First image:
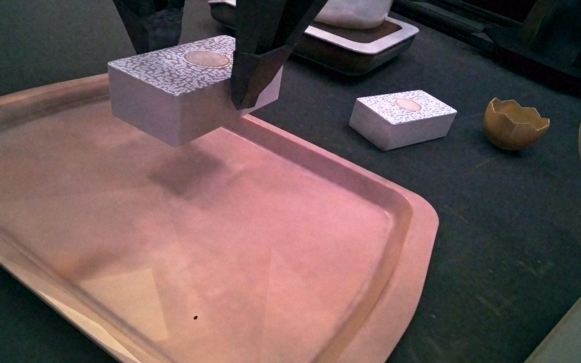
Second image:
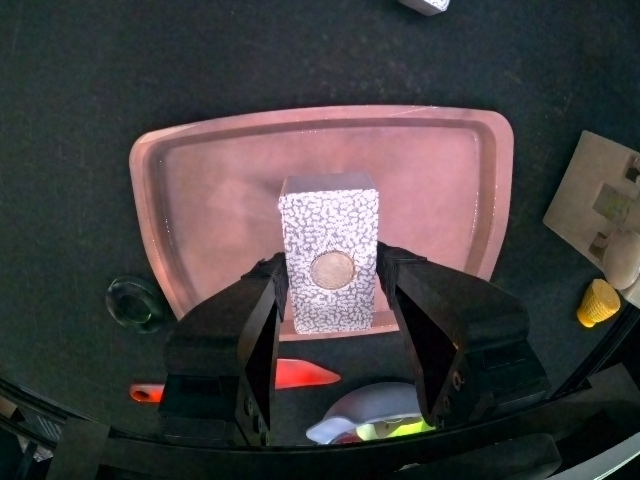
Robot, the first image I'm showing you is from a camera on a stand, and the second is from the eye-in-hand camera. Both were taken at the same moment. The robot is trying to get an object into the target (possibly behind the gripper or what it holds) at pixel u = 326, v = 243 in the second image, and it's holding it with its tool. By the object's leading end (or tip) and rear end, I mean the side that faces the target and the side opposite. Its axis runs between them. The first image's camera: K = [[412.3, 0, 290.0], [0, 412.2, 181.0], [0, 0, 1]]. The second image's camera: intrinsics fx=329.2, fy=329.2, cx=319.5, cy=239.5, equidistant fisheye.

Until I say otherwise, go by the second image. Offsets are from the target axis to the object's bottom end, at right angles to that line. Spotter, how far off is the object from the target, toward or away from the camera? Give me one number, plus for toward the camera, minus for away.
+16 mm

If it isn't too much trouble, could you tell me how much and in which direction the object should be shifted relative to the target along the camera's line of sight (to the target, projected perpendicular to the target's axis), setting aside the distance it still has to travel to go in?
16 mm away from the camera

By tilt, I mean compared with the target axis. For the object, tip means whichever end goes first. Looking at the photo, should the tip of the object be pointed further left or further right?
It should be pointed further left.

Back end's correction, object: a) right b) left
a

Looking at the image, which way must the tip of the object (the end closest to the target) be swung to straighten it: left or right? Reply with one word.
left
